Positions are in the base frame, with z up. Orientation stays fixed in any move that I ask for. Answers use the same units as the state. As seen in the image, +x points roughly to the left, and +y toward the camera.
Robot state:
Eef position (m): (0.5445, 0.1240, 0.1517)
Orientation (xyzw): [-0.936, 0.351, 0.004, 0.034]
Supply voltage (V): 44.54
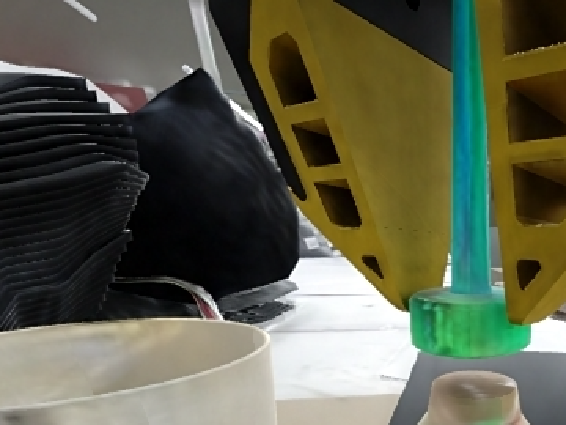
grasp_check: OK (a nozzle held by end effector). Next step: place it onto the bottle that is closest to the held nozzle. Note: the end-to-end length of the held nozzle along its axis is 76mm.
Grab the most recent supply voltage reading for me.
44.54 V
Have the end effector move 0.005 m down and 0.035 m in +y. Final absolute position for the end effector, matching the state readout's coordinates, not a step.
(0.5445, 0.1590, 0.1467)
